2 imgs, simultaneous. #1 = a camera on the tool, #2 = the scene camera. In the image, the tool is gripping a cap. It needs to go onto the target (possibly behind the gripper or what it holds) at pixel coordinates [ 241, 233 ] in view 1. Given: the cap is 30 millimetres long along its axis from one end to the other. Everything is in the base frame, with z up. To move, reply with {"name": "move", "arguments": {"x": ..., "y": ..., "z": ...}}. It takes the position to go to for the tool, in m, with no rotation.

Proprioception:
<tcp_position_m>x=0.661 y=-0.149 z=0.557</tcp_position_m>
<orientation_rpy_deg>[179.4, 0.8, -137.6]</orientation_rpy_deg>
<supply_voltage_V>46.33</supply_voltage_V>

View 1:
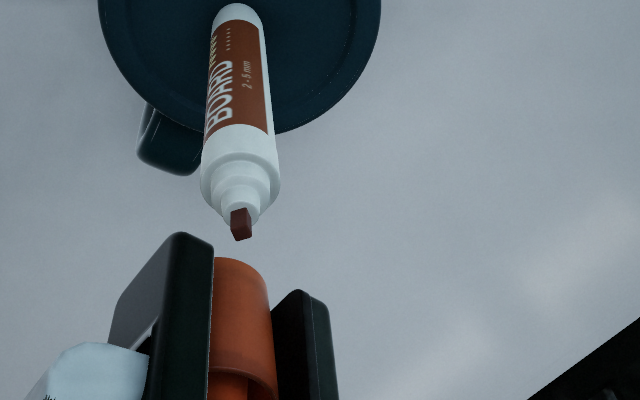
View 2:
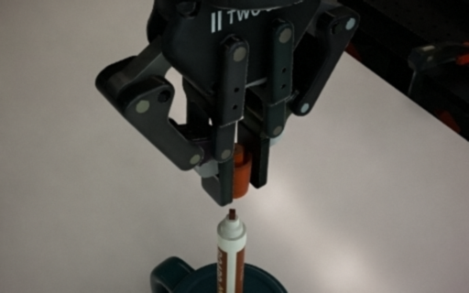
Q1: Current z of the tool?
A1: 0.557 m
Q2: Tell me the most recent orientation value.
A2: [179.4, 0.8, -137.6]
